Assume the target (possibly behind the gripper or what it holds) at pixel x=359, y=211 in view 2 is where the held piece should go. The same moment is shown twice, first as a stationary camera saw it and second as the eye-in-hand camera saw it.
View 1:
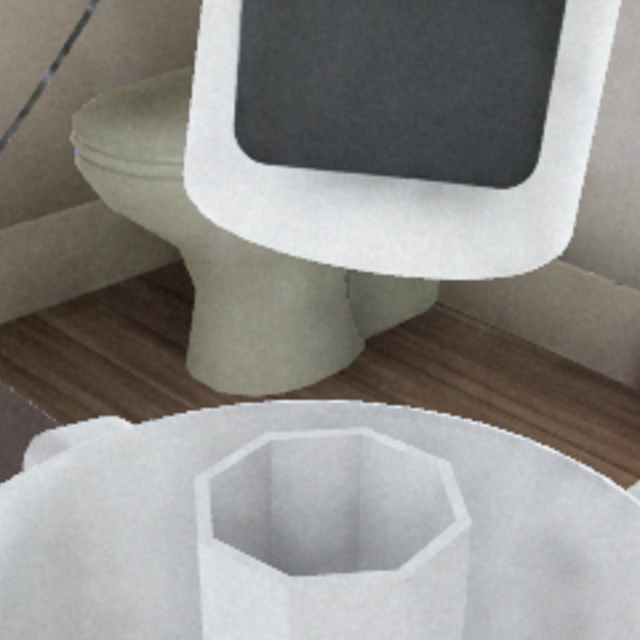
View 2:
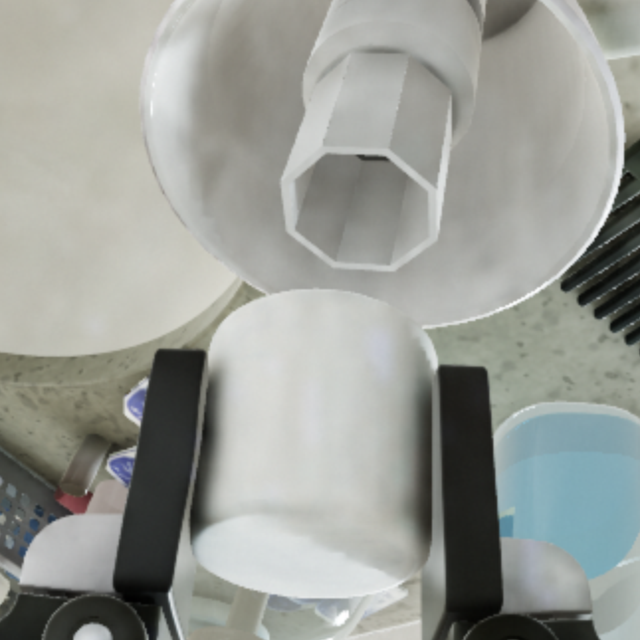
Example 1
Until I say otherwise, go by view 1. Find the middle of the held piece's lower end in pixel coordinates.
[375, 221]
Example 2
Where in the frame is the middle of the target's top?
[329, 499]
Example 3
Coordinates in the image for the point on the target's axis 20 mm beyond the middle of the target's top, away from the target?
[330, 323]
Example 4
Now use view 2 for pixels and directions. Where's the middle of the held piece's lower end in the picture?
[323, 353]
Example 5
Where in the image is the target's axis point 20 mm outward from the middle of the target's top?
[339, 289]
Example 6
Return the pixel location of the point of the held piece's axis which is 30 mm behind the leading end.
[309, 531]
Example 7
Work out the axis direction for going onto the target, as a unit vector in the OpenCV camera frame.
[0.20, -0.55, 0.81]
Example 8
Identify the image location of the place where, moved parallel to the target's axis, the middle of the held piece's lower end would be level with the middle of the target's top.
[355, 227]
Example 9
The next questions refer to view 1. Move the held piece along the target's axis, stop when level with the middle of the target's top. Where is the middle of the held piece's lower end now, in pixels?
[367, 502]
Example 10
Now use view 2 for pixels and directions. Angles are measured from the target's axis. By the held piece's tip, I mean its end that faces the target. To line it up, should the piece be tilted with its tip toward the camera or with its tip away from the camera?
Tilt it 6° with its tip away from the camera.
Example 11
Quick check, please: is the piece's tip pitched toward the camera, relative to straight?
Yes
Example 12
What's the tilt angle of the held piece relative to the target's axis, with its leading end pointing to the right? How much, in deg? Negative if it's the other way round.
-8
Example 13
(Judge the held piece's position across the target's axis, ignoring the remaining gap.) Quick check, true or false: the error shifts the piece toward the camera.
False
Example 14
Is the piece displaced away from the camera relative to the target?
Yes
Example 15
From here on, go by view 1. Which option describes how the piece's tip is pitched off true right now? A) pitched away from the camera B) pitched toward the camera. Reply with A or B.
B
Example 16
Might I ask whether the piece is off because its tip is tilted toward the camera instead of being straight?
Yes
